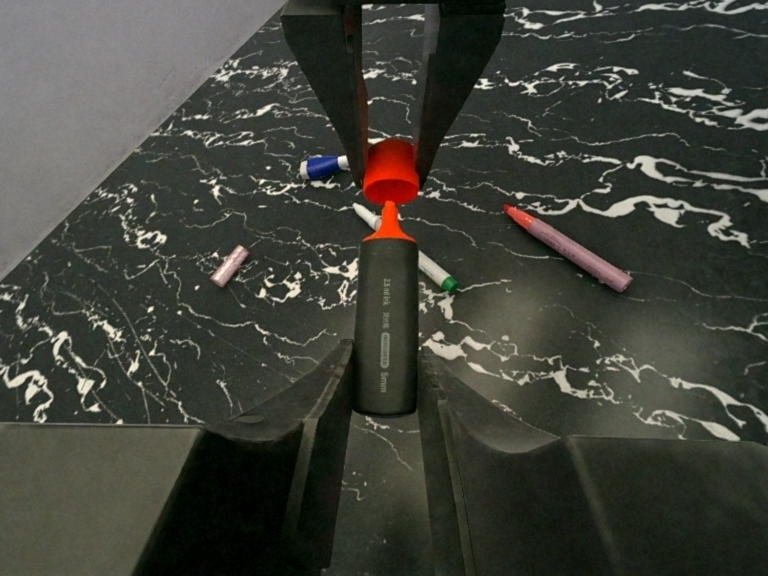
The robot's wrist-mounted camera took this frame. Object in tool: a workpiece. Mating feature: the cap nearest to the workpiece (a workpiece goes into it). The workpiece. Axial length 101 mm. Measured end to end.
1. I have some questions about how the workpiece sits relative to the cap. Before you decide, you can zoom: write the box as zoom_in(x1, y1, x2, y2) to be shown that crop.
zoom_in(340, 170, 450, 280)
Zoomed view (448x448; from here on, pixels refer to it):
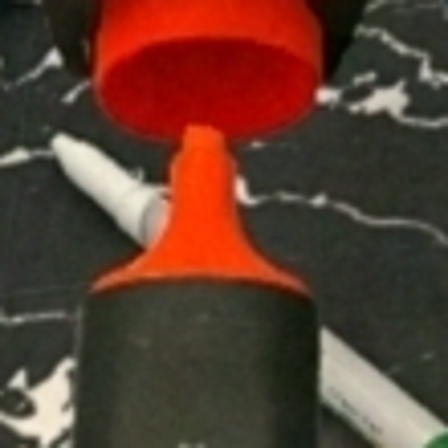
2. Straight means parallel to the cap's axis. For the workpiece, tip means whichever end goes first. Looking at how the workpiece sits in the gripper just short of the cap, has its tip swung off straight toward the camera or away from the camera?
Its tip has swung 7° toward the camera.
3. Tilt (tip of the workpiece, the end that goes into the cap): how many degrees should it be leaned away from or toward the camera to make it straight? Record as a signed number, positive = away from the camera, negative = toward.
7°
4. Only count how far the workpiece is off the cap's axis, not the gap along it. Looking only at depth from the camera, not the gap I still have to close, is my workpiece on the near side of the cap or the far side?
It's on the far side.
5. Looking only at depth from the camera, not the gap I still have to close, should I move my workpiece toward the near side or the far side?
Toward the near side.
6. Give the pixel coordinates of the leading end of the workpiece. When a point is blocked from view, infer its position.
[204, 125]
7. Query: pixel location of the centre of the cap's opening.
[208, 90]
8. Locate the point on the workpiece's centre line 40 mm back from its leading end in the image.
[195, 414]
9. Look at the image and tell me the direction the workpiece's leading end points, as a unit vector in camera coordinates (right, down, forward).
[0.03, -0.90, 0.44]
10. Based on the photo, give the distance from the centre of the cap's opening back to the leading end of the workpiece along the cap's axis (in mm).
1 mm
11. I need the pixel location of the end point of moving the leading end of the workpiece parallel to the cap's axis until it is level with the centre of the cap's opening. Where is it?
[204, 119]
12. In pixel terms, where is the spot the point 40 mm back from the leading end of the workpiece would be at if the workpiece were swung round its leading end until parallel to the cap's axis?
[202, 388]
